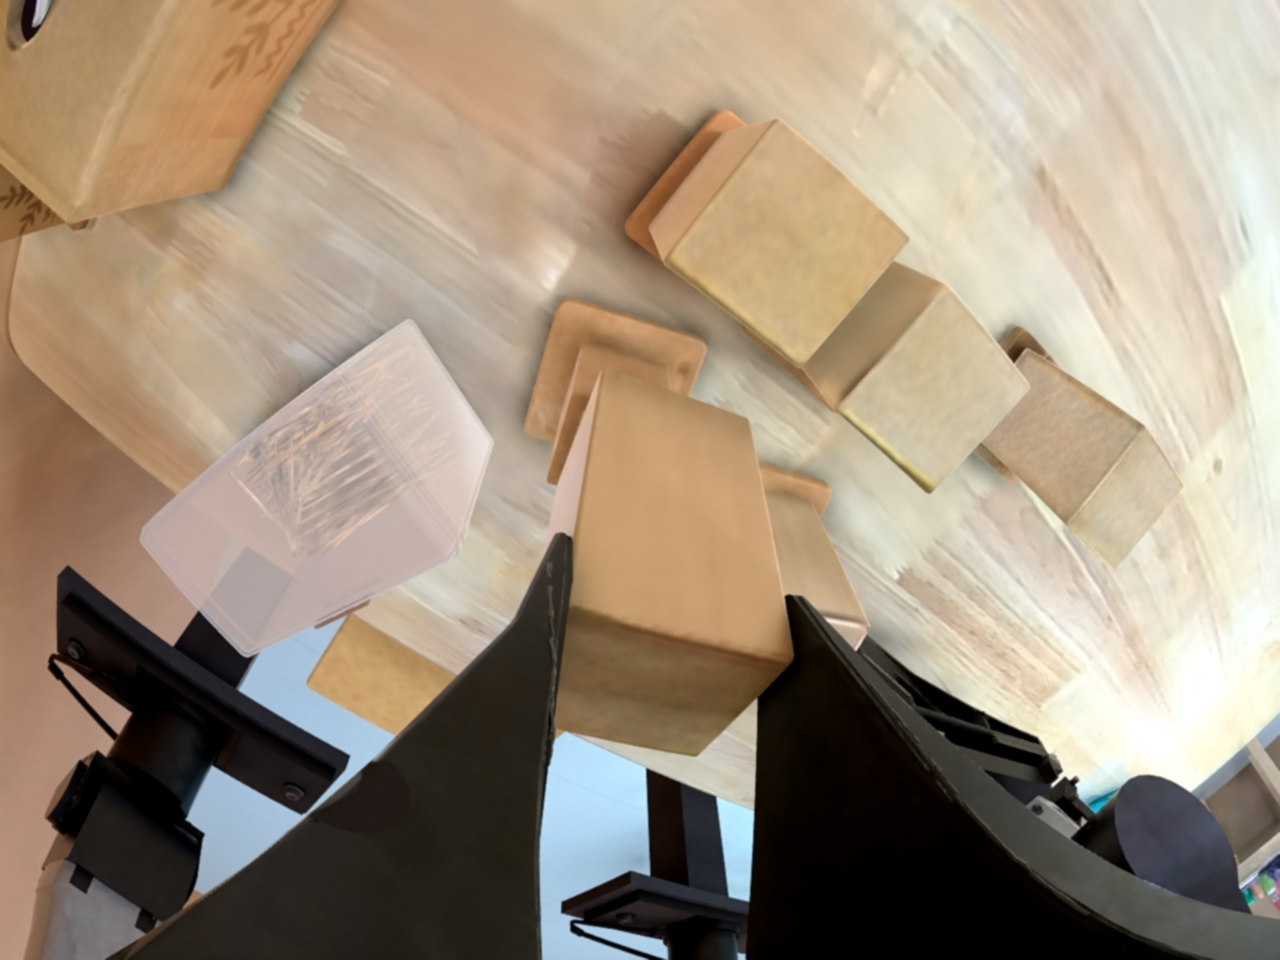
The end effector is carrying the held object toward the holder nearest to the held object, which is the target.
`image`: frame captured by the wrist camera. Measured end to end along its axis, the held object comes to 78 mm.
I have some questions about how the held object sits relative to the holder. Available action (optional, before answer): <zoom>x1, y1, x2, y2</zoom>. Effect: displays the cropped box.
<zoom>340, 210, 870, 740</zoom>
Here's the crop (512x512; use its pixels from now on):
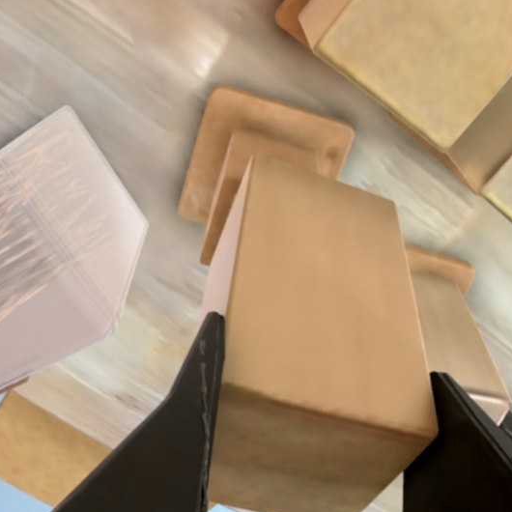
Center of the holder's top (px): [261, 235]
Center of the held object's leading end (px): [299, 235]
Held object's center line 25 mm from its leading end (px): [297, 292]
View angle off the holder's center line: 27°
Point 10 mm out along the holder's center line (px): [260, 251]
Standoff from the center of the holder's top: 6 mm
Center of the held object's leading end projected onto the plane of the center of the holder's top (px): [298, 225]
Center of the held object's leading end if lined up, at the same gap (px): [260, 245]
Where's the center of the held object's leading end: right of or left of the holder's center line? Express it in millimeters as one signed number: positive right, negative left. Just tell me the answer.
+11
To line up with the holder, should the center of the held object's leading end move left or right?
Left
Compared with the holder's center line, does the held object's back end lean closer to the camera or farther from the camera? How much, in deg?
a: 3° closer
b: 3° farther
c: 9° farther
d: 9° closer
c
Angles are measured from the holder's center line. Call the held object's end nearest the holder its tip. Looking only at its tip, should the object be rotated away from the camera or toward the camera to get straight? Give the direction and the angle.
Away from the camera, 9°
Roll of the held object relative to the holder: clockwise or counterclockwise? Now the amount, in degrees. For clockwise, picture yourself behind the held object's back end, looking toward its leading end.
3° clockwise
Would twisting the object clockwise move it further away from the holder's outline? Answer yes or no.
Yes
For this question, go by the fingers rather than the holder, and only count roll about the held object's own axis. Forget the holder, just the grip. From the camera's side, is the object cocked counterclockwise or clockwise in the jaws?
clockwise
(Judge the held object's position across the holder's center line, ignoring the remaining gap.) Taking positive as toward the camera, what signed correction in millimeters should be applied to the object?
-3 mm
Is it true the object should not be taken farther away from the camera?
No
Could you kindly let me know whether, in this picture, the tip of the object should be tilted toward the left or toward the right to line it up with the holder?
The tip should be tilted toward the left.
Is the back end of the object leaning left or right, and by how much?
Left, 3°
